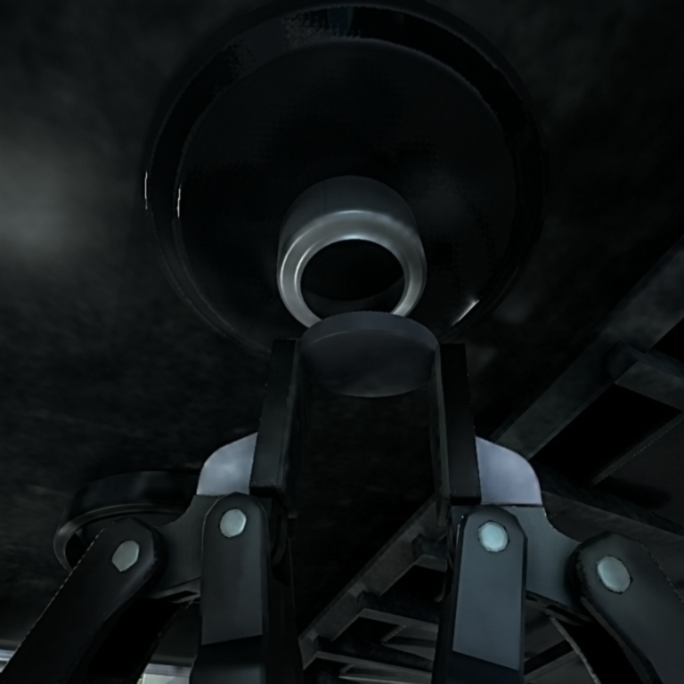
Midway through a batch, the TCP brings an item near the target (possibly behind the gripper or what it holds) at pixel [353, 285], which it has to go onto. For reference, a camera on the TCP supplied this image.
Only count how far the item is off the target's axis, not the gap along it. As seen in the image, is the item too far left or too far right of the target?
Too far right
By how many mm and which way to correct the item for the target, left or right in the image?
2.0 mm left
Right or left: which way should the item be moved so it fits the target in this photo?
left
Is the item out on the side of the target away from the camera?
Yes
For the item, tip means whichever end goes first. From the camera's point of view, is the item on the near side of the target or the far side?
The far side.
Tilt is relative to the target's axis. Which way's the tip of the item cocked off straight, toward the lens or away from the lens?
Toward
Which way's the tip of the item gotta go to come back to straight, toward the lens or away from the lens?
Away
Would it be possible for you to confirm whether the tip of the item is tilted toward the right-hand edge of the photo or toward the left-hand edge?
It is tilted toward the right-hand edge.
